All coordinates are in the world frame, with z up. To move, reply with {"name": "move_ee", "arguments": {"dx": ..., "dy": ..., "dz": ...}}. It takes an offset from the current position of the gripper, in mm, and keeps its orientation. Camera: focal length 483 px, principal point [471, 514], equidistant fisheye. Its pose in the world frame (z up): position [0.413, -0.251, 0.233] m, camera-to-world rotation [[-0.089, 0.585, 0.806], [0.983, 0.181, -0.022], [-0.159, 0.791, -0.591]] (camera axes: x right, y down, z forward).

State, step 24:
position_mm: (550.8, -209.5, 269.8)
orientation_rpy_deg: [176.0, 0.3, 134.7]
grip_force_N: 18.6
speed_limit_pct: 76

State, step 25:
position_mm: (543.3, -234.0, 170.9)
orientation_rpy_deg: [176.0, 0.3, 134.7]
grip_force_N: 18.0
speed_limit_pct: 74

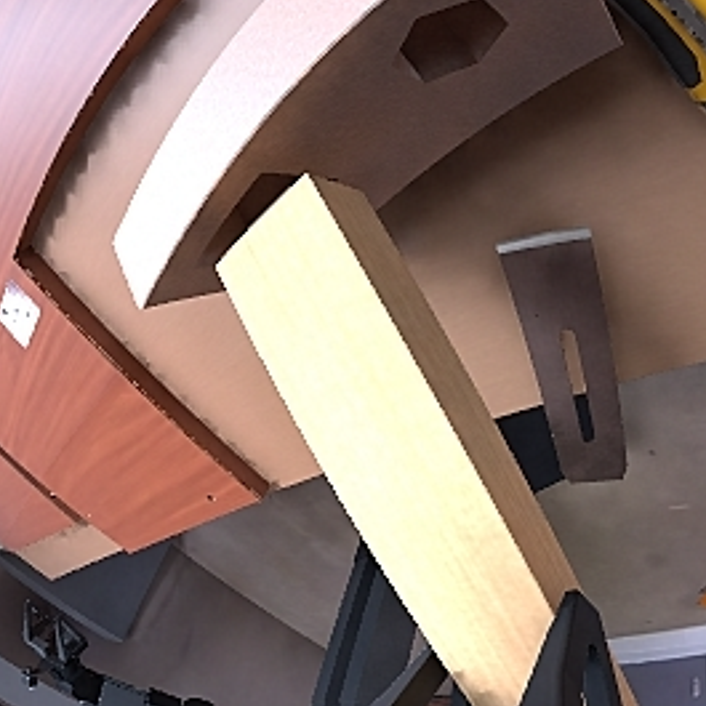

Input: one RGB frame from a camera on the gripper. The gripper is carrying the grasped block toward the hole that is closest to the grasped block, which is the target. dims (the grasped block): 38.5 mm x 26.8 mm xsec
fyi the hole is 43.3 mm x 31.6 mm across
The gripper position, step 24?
(550.8, -209.5, 269.8)

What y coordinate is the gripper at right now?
-234.0

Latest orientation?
[176.0, 0.3, 134.7]
